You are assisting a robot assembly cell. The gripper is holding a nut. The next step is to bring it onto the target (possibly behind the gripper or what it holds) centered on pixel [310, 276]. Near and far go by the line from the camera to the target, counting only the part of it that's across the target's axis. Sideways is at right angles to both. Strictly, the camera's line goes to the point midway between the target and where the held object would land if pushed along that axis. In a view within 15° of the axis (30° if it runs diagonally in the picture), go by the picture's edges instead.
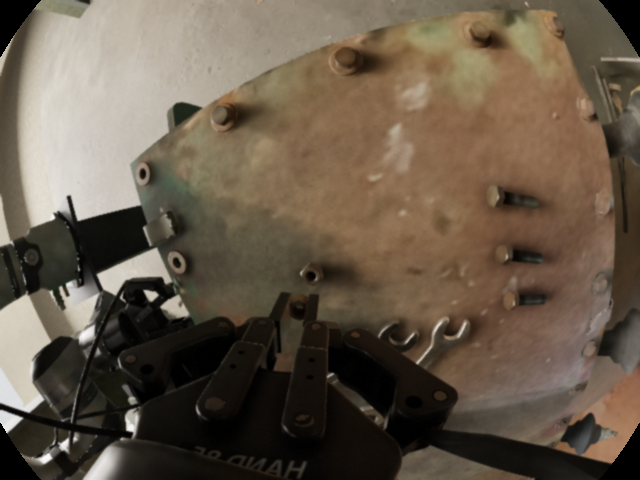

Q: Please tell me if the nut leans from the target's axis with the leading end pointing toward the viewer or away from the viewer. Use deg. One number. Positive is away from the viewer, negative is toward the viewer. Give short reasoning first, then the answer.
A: Leading end at (300, 303)
10 mm back along its center line: (298, 312)
If it were straight, that would be at (296, 311)
The difference has a component of 0.5 px away from the viewer
At about 1.32 px/mm, that's 0.5 / 1.32 = 0.4 mm
Its back end leans asin(0.4 / 10) = 2° that way, so its leading end points toward the viewer
=> -2

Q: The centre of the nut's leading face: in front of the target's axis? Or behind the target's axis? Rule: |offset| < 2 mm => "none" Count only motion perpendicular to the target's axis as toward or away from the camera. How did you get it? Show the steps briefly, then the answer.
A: Leading end at (300, 303), target at (310, 276)
Gap along the axis ≈ 26.0 mm
Pushed straight on, it lands at (309, 286)
Its miss has a component of 9.4 px away from the viewer
Scale that way ≈ 1.21 px/mm
Offset = 9.4 / 1.21 = 7.8 mm
=> behind

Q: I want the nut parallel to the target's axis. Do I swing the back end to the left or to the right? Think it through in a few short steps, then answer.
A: Leading end at (300, 303)
10 mm back along its center line: (298, 312)
If it were straight, that would be at (296, 311)
The difference has a component of 2.4 px to the right
At about 1.63 px/mm, that's 2.4 / 1.63 = 1.5 mm
Its back end leans asin(1.5 / 10) = 9° that way, so its leading end points to the left
=> left

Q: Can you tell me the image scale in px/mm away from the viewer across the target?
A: 1.2

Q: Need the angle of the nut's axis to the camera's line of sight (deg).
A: 36°

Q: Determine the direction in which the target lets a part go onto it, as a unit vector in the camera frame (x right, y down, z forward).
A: [0.18, -0.26, 0.95]
